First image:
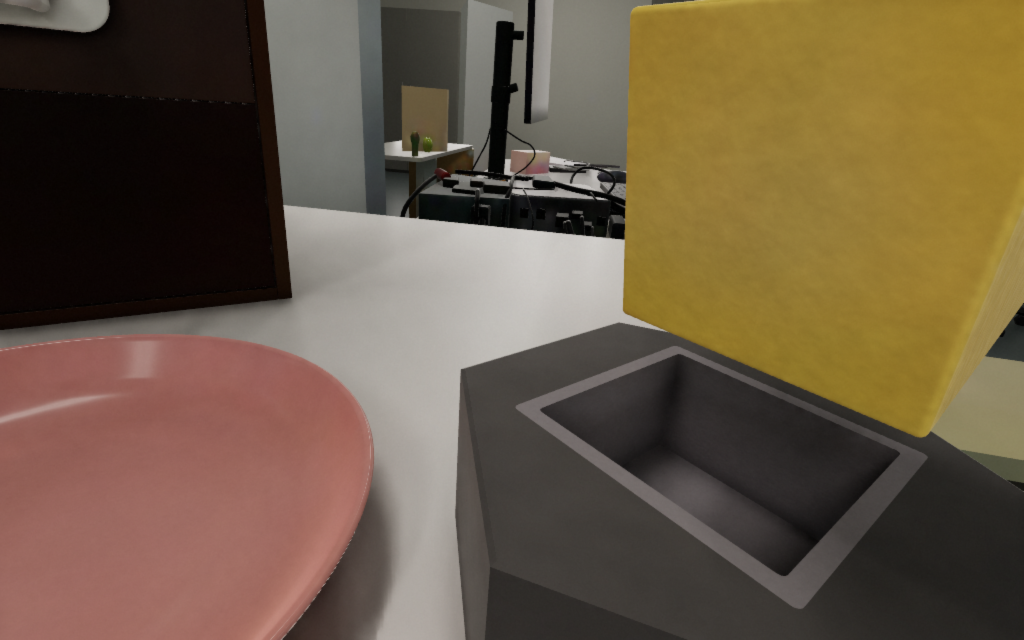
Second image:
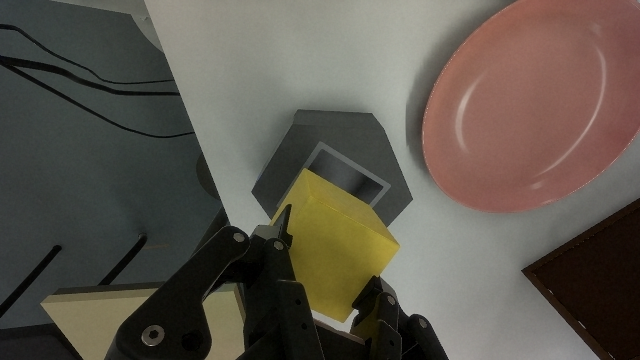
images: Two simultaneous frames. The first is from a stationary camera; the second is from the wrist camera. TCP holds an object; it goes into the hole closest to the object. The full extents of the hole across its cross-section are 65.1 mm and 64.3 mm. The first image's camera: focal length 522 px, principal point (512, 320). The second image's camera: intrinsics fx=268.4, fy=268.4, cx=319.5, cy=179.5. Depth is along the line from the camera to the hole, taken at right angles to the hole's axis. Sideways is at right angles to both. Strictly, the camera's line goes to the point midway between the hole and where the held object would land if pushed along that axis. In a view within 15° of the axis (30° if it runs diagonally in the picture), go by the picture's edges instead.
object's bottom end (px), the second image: (317, 218)
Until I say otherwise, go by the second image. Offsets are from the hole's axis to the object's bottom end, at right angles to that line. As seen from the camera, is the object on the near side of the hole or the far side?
near
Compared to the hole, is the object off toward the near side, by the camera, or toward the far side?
Toward the near side, 1.1 mm.
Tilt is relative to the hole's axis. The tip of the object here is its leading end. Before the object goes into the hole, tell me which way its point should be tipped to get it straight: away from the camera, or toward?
Toward
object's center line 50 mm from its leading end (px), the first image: (870, 60)
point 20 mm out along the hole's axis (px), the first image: (733, 361)
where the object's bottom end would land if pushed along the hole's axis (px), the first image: (770, 444)
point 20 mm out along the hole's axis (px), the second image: (333, 208)
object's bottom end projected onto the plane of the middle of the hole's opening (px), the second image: (317, 195)
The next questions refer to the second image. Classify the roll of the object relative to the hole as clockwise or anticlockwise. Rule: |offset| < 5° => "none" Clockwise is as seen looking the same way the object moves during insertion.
none
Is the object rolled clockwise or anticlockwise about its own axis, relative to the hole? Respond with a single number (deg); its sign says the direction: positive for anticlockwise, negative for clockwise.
0
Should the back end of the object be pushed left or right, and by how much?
Left, 6°
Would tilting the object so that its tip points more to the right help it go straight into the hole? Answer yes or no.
yes
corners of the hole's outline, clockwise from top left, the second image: (321, 148), (384, 186), (341, 236), (282, 204)
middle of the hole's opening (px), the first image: (715, 430)
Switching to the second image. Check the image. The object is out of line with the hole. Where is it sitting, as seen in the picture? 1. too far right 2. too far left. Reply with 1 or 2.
2
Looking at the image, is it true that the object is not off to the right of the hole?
Yes
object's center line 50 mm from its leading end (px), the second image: (325, 254)
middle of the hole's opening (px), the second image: (332, 196)
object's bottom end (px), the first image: (812, 309)
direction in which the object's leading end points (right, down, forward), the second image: [-0.10, -0.28, 0.95]
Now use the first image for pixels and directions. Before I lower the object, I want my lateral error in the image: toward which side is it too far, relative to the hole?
The right.
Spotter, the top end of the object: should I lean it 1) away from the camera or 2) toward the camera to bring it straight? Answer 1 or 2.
1
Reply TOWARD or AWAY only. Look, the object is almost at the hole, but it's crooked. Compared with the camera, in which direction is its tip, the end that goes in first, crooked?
AWAY
